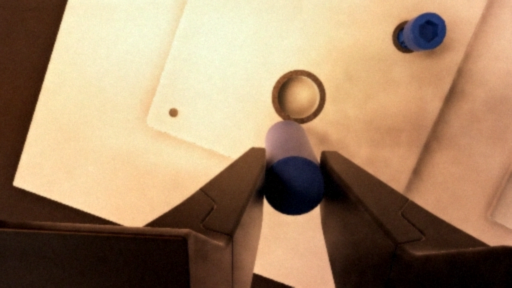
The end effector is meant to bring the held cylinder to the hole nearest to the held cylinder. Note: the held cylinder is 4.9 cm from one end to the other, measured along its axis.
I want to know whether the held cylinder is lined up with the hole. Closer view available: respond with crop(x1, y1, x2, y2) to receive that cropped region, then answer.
crop(180, 30, 370, 220)
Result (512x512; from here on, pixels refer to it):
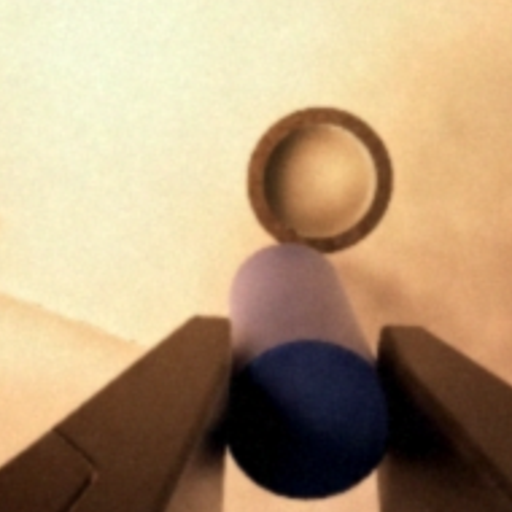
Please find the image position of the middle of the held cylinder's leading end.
x=286, y=298
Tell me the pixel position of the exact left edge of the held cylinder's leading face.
x=228, y=298
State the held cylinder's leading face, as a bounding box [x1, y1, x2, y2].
[228, 242, 344, 354]
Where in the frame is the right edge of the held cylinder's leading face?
x=344, y=299
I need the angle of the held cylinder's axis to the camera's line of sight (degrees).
14°
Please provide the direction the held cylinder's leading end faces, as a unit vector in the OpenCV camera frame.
[0.03, -0.24, 0.97]
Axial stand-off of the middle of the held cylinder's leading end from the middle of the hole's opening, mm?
Unclear from nearly end-on: probably 9 to 26 mm. A look from the side would help.
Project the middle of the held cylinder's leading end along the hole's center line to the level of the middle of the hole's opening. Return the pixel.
x=279, y=285
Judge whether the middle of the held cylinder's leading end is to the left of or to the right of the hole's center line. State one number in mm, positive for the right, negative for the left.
-5.9
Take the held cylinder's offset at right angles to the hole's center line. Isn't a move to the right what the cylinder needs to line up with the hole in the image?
Yes
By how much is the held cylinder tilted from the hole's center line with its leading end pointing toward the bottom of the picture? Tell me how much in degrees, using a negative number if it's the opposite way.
-6
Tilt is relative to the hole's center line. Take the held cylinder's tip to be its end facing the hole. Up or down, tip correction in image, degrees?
Down 6°
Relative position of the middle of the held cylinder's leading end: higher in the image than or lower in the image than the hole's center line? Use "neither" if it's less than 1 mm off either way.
lower
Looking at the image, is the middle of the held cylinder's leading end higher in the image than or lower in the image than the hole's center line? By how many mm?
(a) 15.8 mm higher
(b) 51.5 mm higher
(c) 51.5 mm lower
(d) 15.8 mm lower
d
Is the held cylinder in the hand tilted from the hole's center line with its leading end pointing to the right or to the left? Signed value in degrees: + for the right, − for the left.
1
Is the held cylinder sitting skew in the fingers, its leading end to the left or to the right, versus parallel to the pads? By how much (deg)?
0°
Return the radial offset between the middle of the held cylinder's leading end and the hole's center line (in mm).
16.9 mm
